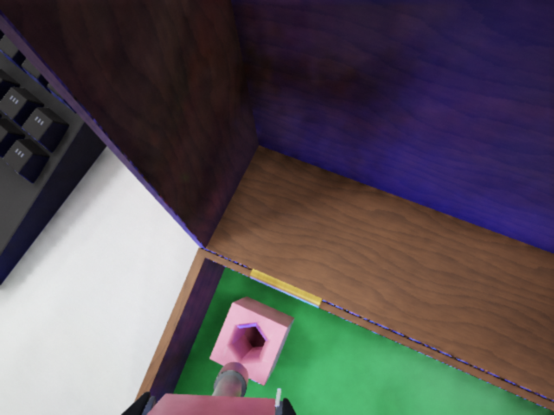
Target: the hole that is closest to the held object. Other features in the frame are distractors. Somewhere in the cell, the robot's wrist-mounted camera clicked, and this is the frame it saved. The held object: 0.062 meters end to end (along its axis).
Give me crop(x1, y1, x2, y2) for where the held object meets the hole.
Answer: crop(140, 255, 300, 415)
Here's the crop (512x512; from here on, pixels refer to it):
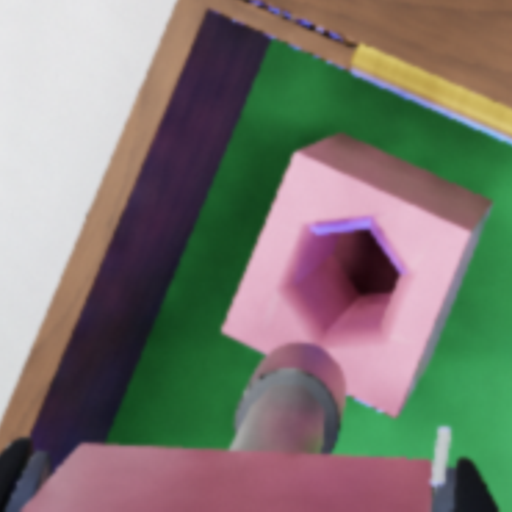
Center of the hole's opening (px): (344, 283)
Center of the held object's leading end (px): (298, 392)
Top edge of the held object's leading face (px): (299, 341)
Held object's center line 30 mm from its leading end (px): (269, 470)
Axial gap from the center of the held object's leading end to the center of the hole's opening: 16.5 mm
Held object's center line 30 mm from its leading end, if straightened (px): (214, 488)
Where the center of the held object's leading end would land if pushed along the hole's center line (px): (331, 353)

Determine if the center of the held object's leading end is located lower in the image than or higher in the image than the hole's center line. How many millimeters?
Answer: Lower, 9.0 mm

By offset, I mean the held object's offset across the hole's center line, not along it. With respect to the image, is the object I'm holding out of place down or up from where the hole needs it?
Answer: down

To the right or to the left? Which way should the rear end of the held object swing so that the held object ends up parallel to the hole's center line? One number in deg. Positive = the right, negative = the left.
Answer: -10

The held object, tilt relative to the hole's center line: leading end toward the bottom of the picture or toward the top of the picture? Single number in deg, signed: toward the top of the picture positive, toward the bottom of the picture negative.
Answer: -3

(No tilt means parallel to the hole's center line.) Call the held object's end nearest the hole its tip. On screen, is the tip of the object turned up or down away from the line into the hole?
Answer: down
